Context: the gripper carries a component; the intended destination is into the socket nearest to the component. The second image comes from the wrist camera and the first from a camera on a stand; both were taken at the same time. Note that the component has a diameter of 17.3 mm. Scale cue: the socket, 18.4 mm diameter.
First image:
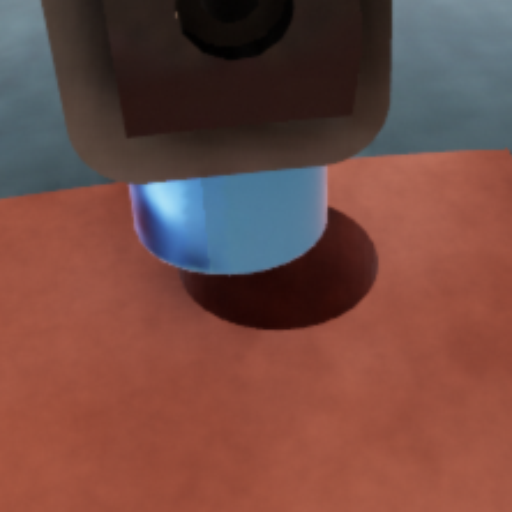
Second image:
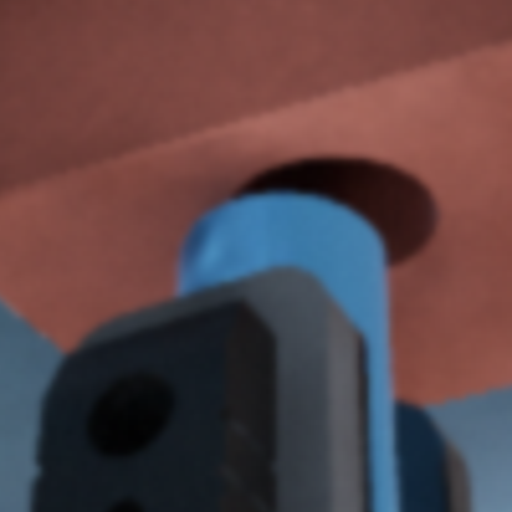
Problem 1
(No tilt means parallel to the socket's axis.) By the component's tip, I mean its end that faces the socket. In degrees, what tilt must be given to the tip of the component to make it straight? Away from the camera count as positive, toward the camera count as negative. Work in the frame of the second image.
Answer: -5°
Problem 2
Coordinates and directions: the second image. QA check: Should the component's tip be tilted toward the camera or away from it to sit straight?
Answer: The tip should be tilted 5° toward the camera.
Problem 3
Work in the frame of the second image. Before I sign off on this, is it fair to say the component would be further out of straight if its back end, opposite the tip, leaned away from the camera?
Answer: No
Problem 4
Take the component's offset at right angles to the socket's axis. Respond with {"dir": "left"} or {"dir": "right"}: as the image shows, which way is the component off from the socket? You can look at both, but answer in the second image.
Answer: {"dir": "left"}
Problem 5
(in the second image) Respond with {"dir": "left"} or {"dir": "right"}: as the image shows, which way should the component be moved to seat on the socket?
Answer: {"dir": "right"}
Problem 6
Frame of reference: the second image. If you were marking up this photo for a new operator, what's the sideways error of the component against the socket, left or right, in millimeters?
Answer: Left, 4.3 mm
